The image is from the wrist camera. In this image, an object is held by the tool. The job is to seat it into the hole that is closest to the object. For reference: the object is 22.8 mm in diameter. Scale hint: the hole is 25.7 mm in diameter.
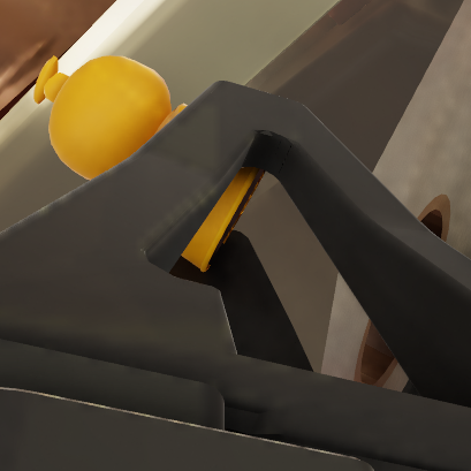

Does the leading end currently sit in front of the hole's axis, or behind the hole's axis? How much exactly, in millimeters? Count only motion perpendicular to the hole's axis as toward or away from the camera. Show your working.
Leading end at (246, 199), hole at (400, 294)
Gap along the axis ≈ 25.3 mm
Pushed straight in, it lands at (404, 279)
Its miss has a component of 2.6 px away from the viewer
Scale that way ≈ 1.53 px/mm
Offset = 2.6 / 1.53 = 1.7 mm
Final answer: 1.7 mm behind
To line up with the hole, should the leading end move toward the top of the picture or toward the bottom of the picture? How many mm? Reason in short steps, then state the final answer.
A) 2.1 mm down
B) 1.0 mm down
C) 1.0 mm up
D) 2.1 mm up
Leading end at (246, 199), hole at (400, 294)
Gap along the axis ≈ 25.3 mm
Pushed straight in, it lands at (404, 279)
Its miss has a component of 15.6 px toward the top of the picture
Scale that way ≈ 7.33 px/mm
Offset = 15.6 / 7.33 = 2.1 mm
Final answer: A
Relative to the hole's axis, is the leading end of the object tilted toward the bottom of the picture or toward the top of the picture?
down
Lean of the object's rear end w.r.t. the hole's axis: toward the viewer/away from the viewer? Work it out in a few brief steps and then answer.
Leading end at (246, 199)
30 mm back along its center line: (72, 96)
If it were straight, that would be at (62, 107)
The difference has a component of 2.7 px away from the viewer
At about 1.31 px/mm, that's 2.7 / 1.31 = 2.1 mm
Its rear end leans asin(2.1 / 30) = 4° that way, so its leading end points toward the viewer
Final answer: away
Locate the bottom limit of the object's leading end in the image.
(204, 272)
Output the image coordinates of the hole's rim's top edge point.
(436, 209)
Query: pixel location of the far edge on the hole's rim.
(384, 286)
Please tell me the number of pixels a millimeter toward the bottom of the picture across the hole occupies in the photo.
7.4
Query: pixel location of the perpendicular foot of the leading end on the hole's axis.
(239, 213)
